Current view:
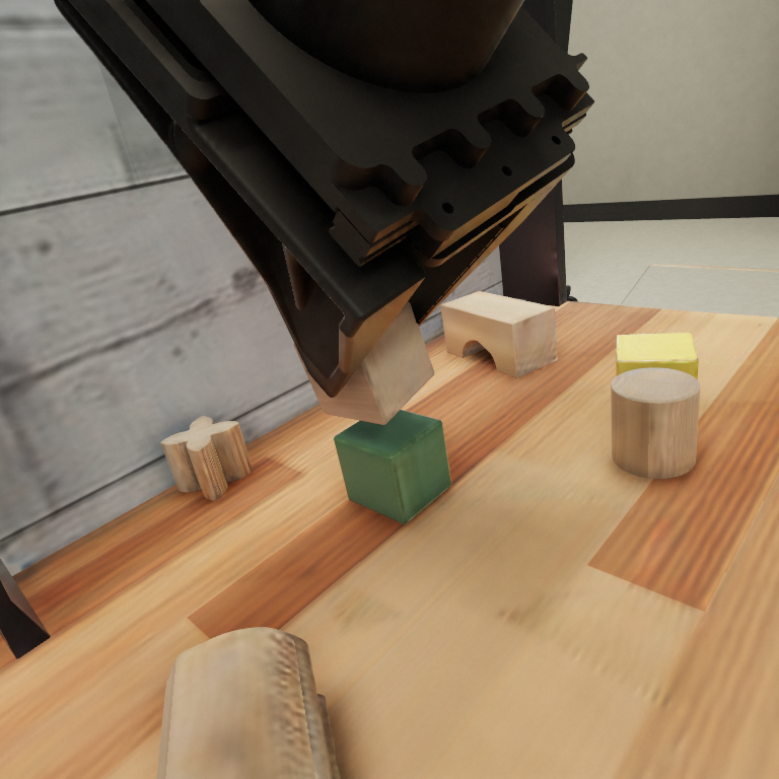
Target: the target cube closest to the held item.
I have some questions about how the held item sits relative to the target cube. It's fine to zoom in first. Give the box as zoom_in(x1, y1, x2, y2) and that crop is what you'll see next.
zoom_in(260, 260, 490, 490)
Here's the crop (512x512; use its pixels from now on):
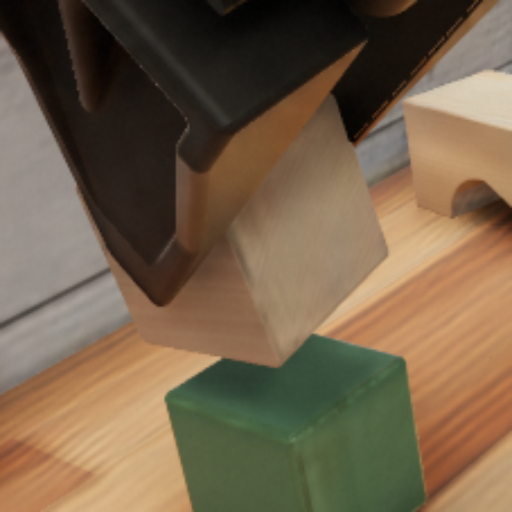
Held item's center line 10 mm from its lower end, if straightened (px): (255, 243)
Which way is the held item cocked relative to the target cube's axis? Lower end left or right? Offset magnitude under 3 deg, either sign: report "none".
Right
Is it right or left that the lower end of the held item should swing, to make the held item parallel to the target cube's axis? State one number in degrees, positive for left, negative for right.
+8.3
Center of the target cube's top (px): (283, 374)
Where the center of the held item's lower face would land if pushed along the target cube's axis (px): (281, 373)
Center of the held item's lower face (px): (267, 301)
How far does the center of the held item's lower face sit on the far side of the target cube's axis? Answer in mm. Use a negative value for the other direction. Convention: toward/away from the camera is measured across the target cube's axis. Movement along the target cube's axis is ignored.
0
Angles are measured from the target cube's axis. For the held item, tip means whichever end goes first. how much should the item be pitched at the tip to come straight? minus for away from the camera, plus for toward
+4.8°
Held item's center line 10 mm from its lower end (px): (247, 247)
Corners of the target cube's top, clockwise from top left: (158, 393), (277, 319), (409, 354), (290, 439)
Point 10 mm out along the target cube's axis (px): (272, 319)
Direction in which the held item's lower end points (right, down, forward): [0.30, 0.82, 0.48]
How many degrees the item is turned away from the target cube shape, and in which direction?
4.3° counterclockwise
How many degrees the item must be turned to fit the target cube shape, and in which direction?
4.3° clockwise
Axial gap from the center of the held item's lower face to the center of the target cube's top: 13 mm
